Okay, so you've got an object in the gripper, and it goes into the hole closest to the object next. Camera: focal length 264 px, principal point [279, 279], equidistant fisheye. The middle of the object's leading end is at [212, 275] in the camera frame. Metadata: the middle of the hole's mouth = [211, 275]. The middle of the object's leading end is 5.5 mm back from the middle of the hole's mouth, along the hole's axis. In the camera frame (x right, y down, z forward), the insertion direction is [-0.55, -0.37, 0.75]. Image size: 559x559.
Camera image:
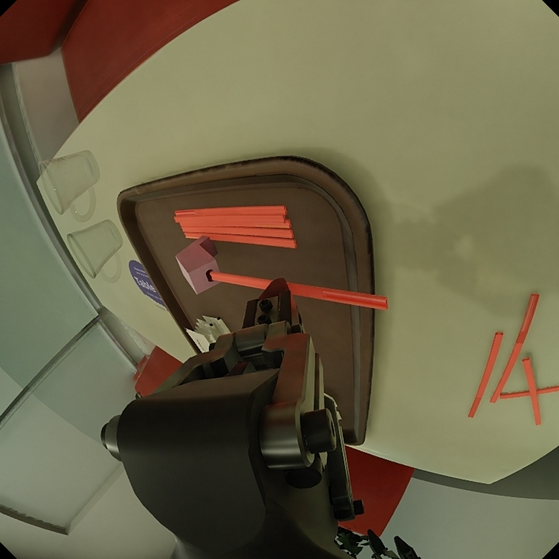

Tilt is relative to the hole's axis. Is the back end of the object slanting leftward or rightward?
It slants rightward.
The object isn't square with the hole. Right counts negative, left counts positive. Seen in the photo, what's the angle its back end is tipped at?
-15.7°
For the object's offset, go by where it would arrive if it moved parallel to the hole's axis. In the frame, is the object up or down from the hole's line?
It's up from the line in the frame.
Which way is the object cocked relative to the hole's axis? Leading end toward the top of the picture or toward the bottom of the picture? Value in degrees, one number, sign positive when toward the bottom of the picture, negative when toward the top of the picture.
11.8
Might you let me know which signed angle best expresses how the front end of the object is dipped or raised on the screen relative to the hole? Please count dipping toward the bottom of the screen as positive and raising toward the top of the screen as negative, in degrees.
+11.8°
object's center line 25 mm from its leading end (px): [232, 279]
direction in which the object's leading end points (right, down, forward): [-0.74, -0.10, 0.66]
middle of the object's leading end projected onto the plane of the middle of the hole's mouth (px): [209, 273]
